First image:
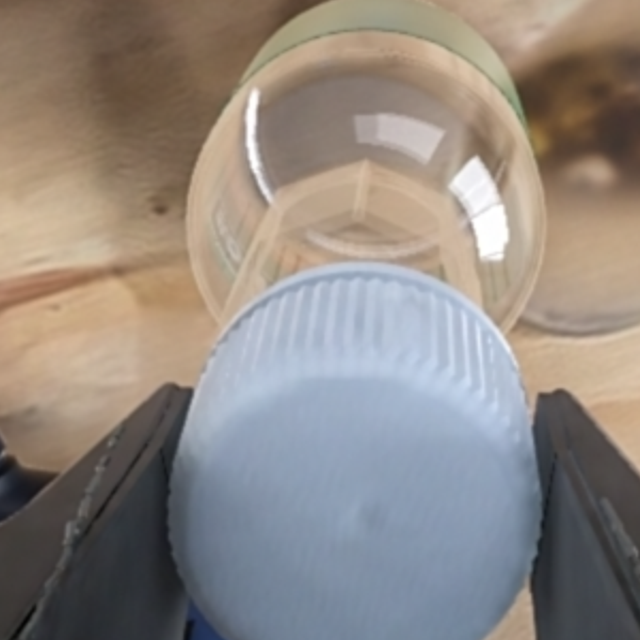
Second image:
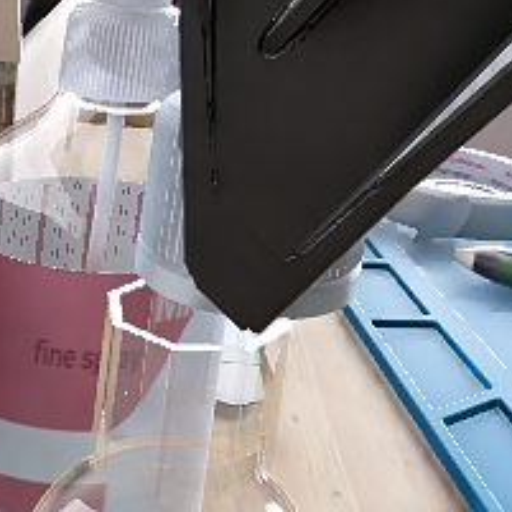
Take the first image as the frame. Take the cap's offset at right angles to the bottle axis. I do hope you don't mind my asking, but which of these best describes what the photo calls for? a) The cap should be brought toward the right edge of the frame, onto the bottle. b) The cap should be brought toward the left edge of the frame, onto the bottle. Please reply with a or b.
b

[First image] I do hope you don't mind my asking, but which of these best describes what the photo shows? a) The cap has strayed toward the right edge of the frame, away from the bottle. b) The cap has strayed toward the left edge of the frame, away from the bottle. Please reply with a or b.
a

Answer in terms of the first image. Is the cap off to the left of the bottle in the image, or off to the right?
It's off to the right.

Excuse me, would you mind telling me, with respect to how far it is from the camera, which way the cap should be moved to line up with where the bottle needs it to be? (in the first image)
Nearer the camera

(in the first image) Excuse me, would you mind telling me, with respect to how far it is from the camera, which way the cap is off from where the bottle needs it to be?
Too far from the camera

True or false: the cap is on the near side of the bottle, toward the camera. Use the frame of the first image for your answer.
False
